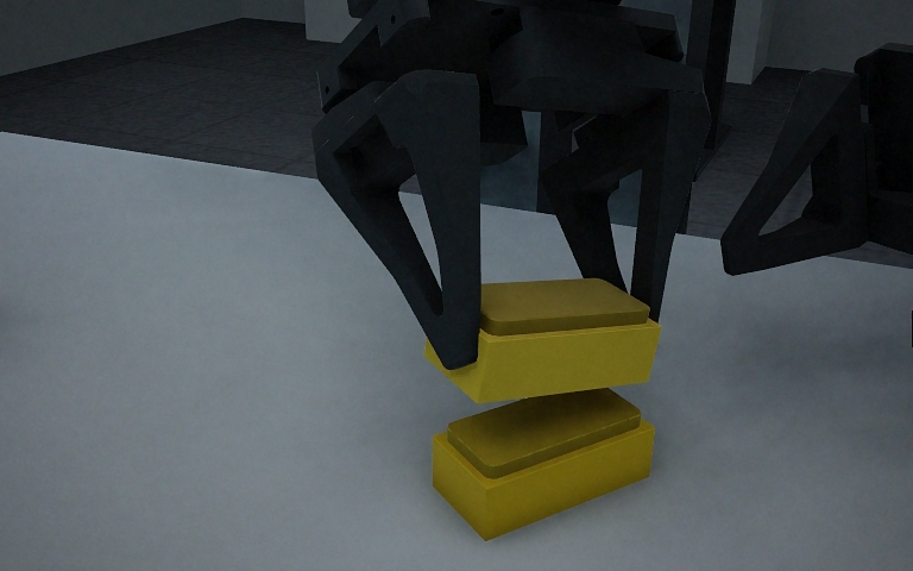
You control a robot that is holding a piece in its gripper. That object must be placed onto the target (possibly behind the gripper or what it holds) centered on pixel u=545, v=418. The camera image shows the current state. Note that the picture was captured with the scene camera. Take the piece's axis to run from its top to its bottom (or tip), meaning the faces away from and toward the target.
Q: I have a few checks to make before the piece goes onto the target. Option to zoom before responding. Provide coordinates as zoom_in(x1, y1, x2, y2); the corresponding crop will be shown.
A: zoom_in(240, 151, 660, 571)
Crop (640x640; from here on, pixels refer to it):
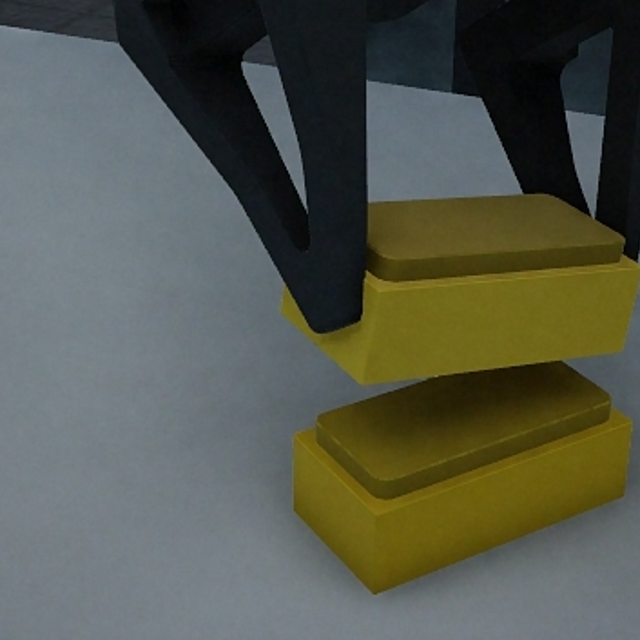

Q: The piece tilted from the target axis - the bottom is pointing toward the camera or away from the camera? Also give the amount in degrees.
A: 6° toward

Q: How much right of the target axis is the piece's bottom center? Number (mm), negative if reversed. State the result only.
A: -3

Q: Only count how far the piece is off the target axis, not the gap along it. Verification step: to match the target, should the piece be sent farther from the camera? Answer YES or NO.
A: NO

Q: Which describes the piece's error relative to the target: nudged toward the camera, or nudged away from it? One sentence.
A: It's nudged away from the camera.

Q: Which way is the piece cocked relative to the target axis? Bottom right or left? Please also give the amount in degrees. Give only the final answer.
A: 8° left
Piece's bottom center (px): [453, 332]
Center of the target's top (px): [465, 407]
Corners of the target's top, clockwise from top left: [307, 415], [538, 342], [620, 399], [380, 484]
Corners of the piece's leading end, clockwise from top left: [278, 312], [529, 288], [623, 352], [361, 386]
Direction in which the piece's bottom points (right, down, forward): [-0.16, 0.93, 0.34]
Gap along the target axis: 16 mm
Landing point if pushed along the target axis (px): [449, 401]
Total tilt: 10°
